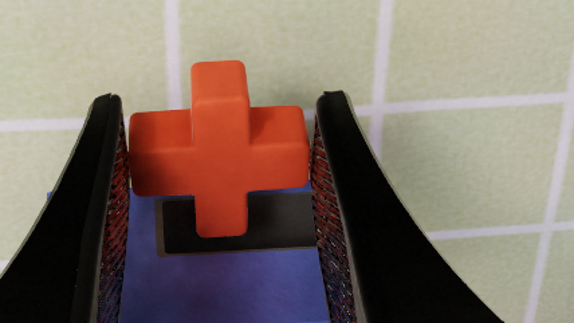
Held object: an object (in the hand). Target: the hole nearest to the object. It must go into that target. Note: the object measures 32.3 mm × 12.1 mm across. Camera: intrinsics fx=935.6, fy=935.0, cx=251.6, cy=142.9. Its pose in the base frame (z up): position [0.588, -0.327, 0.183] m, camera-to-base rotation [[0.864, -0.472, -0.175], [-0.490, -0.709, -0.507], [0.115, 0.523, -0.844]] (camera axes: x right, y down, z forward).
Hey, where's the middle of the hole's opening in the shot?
[248, 222]
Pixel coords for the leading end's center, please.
[220, 217]
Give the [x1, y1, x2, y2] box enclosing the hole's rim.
[161, 193, 336, 254]
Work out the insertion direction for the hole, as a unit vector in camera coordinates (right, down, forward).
[-0.05, 0.68, 0.73]
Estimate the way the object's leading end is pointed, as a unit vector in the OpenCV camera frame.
[-0.02, 0.77, 0.64]
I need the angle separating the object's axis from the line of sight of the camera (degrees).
45.9°
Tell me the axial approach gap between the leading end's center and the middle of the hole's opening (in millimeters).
1.4 mm
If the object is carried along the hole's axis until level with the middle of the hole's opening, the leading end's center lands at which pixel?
[220, 221]
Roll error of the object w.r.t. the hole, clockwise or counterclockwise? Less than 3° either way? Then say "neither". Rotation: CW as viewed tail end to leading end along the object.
neither
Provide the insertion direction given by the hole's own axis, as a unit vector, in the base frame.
[-0.49, -0.83, -0.27]
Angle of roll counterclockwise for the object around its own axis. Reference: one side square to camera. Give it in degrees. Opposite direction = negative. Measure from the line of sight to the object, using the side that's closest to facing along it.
2.9
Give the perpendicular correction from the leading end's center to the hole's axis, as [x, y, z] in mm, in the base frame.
[4.6, -2.9, 0.7]
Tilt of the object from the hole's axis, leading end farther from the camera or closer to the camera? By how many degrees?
Closer, 7.5°
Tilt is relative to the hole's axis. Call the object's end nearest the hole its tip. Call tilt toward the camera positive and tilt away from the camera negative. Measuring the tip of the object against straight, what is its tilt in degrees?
+7.5°
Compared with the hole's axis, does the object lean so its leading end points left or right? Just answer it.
Right
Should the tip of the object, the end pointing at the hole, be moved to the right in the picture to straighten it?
No
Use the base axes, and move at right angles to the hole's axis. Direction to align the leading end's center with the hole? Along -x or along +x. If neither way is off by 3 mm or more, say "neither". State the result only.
+x
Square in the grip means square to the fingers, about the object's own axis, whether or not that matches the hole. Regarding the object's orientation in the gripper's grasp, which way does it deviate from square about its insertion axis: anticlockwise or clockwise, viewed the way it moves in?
Anticlockwise
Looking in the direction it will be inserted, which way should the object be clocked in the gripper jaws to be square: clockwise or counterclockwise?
Clockwise
